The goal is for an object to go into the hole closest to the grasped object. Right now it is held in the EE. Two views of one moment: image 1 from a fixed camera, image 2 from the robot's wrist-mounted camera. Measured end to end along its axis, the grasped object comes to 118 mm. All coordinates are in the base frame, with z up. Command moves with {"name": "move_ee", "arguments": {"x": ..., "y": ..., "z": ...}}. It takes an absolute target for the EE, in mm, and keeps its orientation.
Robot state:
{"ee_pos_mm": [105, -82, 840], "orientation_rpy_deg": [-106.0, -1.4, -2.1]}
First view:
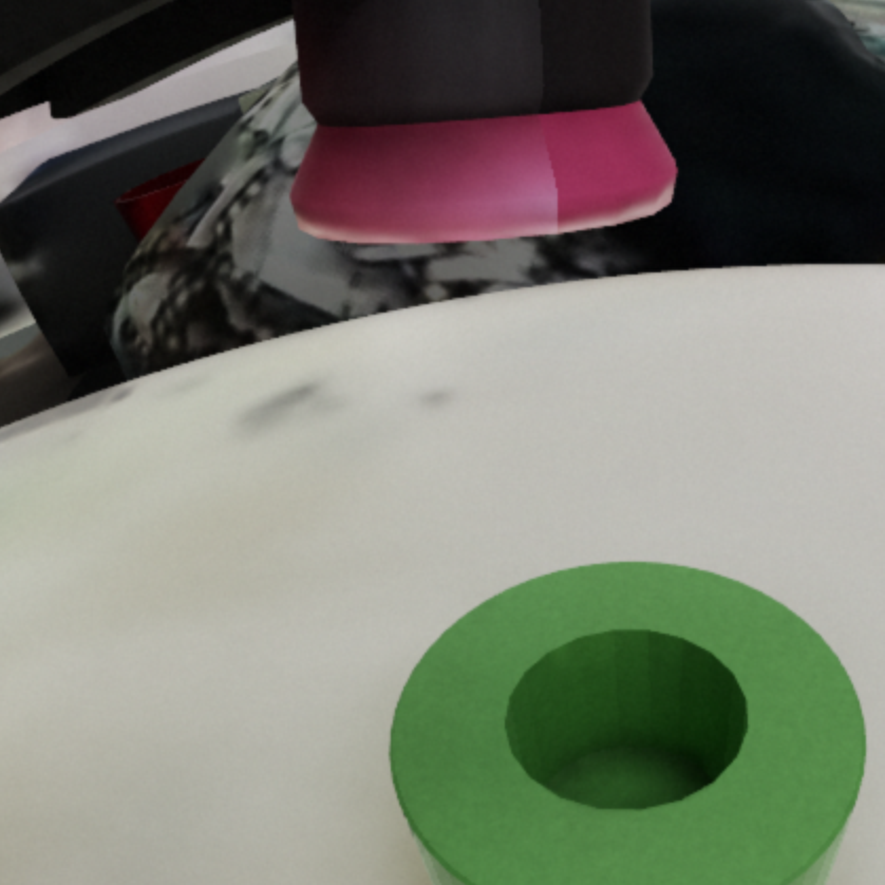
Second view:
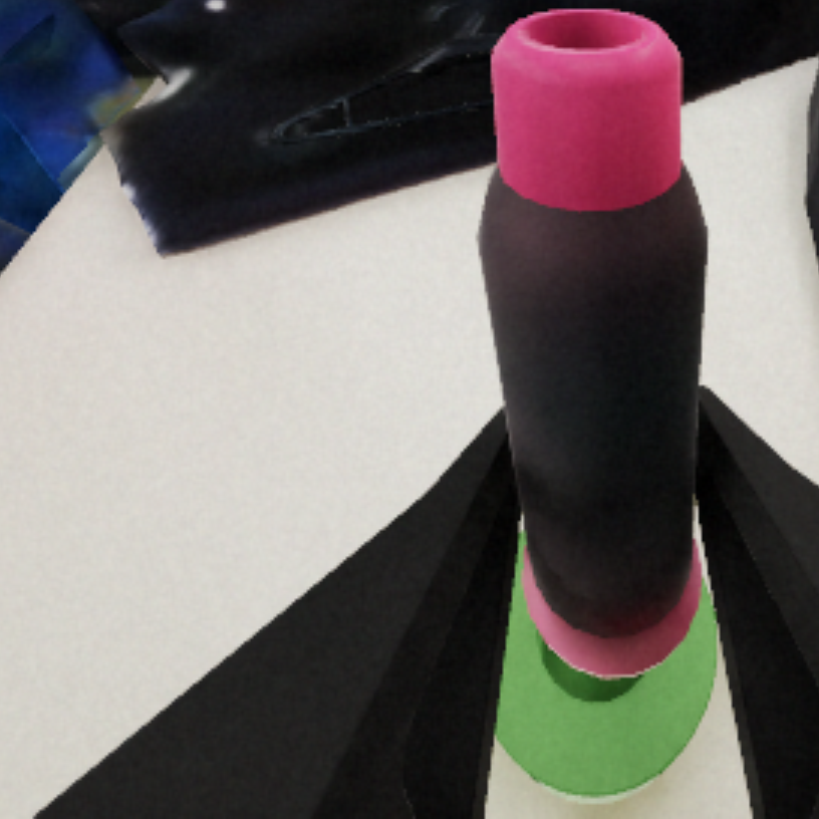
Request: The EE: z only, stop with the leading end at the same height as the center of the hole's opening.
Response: {"name": "move_ee", "arguments": {"x": 105, "y": -82, "z": 751}}
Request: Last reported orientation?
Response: [-106.0, -1.4, -2.1]
